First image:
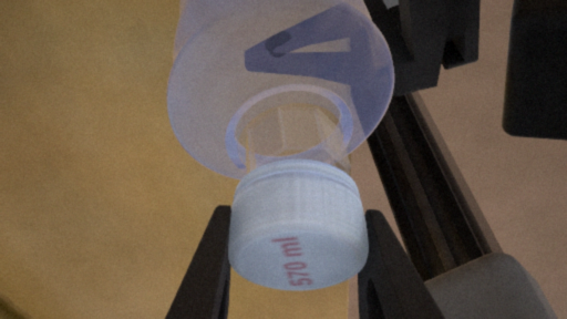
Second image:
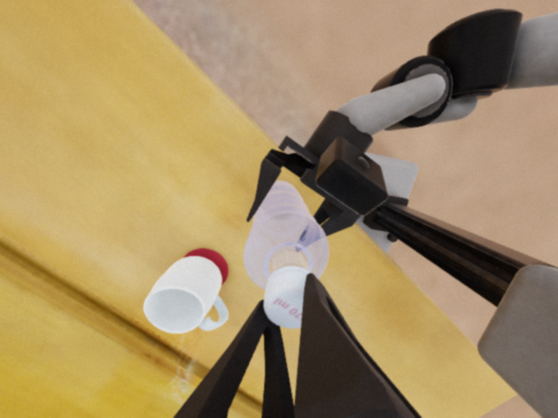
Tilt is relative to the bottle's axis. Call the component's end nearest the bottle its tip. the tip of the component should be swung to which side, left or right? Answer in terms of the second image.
left

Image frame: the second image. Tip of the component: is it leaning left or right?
Right.

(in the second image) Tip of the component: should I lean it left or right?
Left.

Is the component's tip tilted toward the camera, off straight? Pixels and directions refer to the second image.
Yes.

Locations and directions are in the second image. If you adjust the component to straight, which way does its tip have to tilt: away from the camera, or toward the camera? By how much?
Away from the camera, 6 degrees

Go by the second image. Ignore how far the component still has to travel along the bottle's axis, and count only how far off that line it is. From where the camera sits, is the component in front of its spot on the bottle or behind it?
behind
